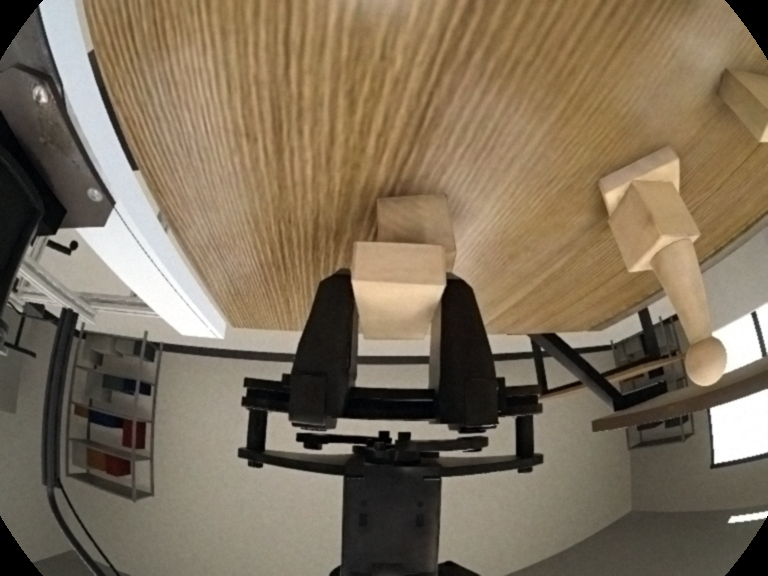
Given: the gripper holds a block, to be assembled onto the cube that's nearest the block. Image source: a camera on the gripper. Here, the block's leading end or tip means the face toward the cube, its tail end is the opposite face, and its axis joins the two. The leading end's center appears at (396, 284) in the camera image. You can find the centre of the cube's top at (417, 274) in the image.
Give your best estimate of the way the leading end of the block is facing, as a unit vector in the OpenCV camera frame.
[0.03, -0.90, 0.43]

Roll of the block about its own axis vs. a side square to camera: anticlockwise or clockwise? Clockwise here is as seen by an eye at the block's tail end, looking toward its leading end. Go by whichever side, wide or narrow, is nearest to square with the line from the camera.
clockwise

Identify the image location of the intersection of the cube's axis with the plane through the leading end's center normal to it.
(418, 284)

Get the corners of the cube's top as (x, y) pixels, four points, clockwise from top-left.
(378, 257), (458, 251), (449, 287), (384, 292)

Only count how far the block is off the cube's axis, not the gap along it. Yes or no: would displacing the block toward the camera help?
No

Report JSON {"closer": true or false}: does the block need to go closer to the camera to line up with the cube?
{"closer": false}

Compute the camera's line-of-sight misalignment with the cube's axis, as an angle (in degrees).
62

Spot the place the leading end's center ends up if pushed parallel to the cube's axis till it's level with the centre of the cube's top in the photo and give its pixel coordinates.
(395, 273)

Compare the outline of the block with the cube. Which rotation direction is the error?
Clockwise

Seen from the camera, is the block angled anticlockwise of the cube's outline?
No

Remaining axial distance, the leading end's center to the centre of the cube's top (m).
0.005 m

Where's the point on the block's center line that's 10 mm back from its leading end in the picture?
(395, 308)

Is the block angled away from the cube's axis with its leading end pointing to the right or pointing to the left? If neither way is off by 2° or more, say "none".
right

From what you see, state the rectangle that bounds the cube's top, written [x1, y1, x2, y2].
[378, 251, 458, 292]
